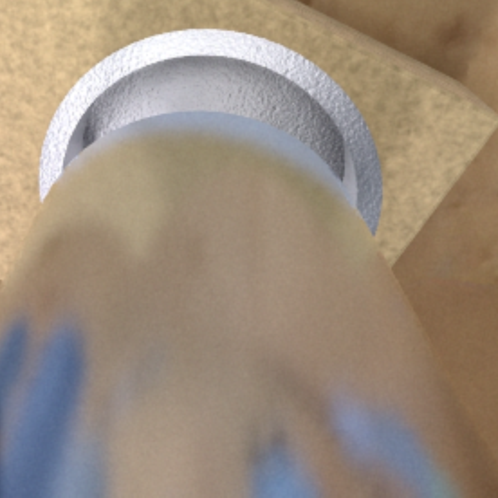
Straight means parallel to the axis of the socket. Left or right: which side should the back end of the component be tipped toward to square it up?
Left
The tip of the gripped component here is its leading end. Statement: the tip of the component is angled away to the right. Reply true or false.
false
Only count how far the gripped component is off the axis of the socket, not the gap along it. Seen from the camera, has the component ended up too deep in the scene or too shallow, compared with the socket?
Too deep
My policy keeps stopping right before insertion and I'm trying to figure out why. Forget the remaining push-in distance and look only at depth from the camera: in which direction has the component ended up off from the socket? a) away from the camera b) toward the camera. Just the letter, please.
a
